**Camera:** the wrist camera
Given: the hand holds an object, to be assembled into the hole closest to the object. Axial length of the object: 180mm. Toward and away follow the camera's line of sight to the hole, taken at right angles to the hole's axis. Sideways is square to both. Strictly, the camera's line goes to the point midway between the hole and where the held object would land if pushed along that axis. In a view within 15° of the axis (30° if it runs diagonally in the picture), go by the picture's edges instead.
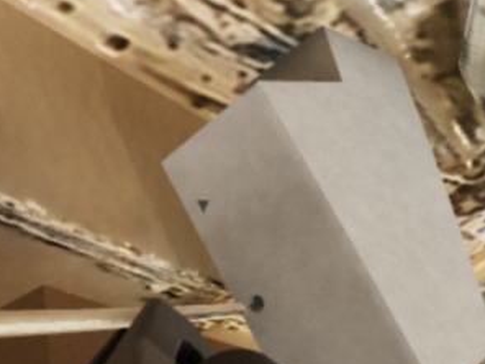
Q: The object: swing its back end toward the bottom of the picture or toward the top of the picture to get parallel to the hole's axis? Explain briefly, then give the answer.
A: Leading end at (242,309)
50 mm back along its center line: (102,319)
If it were straight, that would be at (117,354)
The difference has a component of 38.2 px toward the top of the picture
At about 4.45 px/mm, that's 38.2 / 4.45 = 8.6 mm
Its back end leans asin(8.6 / 50) = 10° that way, so its leading end points toward the bottom of the picture
Answer: Down
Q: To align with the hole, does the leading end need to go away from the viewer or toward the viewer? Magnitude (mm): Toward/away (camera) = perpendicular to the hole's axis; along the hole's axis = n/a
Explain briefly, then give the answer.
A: Leading end at (242,309), hole at (256,303)
Gap along the axis ≈ 7.3 mm
Pushed straight in, it lands at (257,303)
Its miss has a component of 1.2 px toward the viewer
Scale that way ≈ 3.0 px/mm
Offset = 1.2 / 3.0 = 0.4 mm
Answer: Away, 0.4 mm
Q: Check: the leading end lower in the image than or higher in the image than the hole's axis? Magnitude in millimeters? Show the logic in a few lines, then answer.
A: Leading end at (242,309), hole at (256,303)
Gap along the axis ≈ 7.3 mm
Pushed straight in, it lands at (257,303)
Its miss has a component of 0.7 px toward the bottom of the picture
Scale that way ≈ 3.62 px/mm
Offset = 0.7 / 3.62 = 0.2 mm
Answer: Lower, 0.2 mm
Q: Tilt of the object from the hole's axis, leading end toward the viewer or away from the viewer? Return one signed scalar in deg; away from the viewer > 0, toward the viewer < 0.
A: -2
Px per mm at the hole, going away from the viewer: 3.0
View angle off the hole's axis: 35 degrees
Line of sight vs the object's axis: 39 degrees
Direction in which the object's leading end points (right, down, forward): [0.71, 0.13, 0.69]
